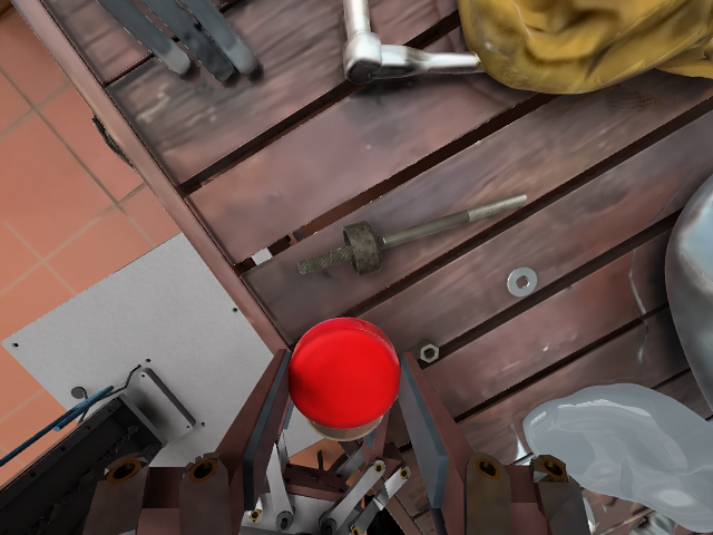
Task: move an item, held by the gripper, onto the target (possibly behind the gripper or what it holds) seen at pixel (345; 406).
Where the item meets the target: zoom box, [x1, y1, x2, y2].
[160, 180, 470, 490]
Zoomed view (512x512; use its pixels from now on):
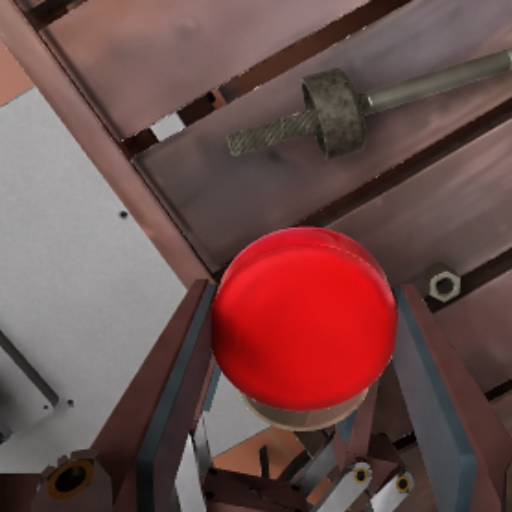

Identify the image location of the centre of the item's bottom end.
(304, 307)

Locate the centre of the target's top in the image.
(305, 373)

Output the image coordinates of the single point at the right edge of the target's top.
(374, 368)

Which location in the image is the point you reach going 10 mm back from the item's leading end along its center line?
(304, 326)

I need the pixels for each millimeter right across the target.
2.7

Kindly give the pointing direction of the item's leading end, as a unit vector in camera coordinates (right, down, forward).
[-0.06, -0.21, 0.98]

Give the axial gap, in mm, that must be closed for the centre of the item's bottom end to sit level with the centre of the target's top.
12 mm

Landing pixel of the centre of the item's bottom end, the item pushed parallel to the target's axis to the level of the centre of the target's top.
(303, 287)

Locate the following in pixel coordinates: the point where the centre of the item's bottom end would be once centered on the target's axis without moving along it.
(306, 399)

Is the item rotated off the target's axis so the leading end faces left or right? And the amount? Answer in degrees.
0°

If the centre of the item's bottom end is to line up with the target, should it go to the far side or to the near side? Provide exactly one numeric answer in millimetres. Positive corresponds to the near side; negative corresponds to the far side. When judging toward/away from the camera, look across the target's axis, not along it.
-35

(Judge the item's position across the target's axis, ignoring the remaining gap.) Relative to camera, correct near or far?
Far
